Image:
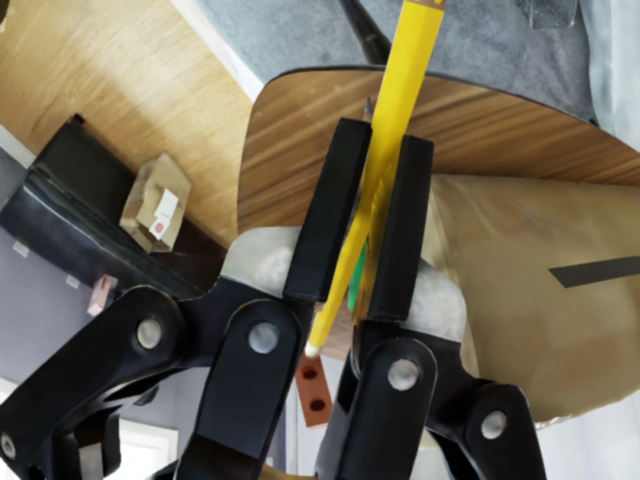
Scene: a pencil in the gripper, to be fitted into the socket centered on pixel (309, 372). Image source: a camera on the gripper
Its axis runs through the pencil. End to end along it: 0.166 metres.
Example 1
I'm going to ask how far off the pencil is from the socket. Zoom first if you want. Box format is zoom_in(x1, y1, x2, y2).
zoom_in(250, 300, 350, 400)
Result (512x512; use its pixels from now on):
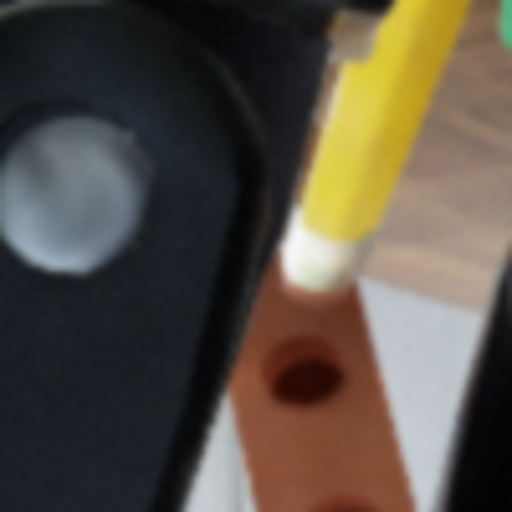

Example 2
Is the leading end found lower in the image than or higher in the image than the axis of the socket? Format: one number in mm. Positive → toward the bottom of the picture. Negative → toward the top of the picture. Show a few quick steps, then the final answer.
Leading end at (315, 279), socket at (302, 371)
Gap along the axis ≈ 11.3 mm
Pushed straight in, it lands at (323, 308)
Its miss has a component of 62.4 px toward the top of the picture
Scale that way ≈ 9.29 px/mm
Offset = 62.4 / 9.29 = 6.7 mm
So: -6.7

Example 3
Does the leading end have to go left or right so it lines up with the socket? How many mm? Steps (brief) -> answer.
Leading end at (315, 279), socket at (302, 371)
Gap along the axis ≈ 11.3 mm
Pushed straight in, it lands at (323, 308)
Its miss has a component of 19.9 px right
Scale that way ≈ 9.77 px/mm
Offset = 19.9 / 9.77 = 2.0 mm
So: 2.0 mm left

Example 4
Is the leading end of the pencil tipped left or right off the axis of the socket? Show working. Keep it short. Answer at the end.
Leading end at (315, 279)
30 mm back along its center line: (359, 153)
If it were straight, that would be at (289, 180)
The difference has a component of 69.5 px right
At about 12.35 px/mm, that's 69.5 / 12.35 = 5.6 mm
Its rear end leans asin(5.6 / 30) = 11° that way, so its leading end points left
So: Left

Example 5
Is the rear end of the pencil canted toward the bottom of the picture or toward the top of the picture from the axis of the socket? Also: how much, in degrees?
5° up

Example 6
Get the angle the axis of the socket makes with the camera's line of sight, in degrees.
13

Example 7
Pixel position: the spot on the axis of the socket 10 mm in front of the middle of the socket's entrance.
(294, 349)

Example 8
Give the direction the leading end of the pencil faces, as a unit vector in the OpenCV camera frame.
[-0.14, 0.64, 0.75]
